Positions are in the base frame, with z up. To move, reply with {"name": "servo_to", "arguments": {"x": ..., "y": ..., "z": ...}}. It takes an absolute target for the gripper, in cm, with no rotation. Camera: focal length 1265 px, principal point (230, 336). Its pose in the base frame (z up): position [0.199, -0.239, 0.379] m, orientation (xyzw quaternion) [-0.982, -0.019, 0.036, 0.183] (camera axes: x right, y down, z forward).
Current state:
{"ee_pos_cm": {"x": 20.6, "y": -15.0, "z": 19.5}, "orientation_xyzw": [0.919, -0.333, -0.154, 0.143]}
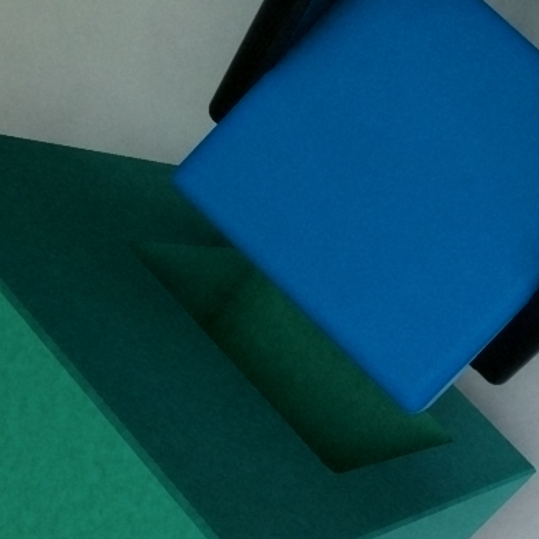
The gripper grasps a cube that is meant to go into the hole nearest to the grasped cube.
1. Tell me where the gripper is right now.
{"x": 20.6, "y": -15.0, "z": 19.5}

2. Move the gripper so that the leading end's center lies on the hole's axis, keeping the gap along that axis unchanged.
{"name": "servo_to", "arguments": {"x": 21.0, "y": -14.8, "z": 18.8}}
